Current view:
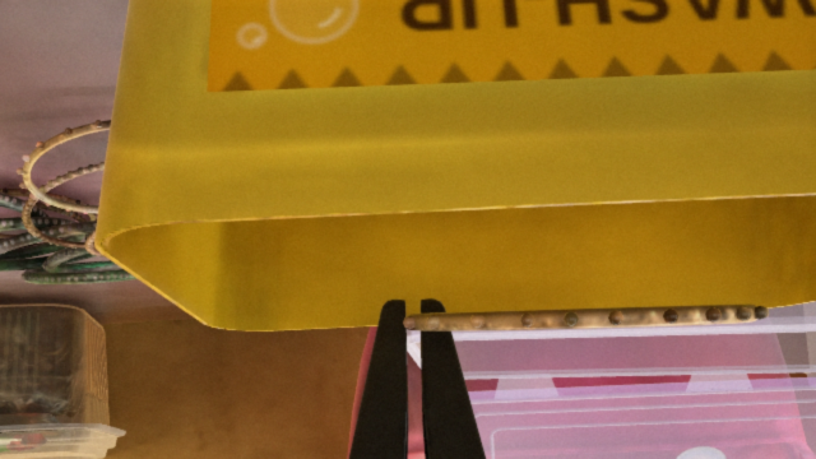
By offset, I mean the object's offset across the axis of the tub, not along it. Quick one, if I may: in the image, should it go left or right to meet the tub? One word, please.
left
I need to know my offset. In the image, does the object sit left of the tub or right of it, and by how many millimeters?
Right of it, 3.5 mm
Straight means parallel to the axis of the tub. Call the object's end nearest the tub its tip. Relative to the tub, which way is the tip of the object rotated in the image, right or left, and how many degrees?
Right, 3 degrees
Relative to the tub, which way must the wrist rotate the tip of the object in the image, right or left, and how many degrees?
Left, 3 degrees
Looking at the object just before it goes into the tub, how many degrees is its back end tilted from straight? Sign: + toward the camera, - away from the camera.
-10°
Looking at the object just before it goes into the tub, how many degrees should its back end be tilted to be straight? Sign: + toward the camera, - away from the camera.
+10°
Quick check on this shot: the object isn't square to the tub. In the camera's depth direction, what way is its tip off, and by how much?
Toward the camera, 10°
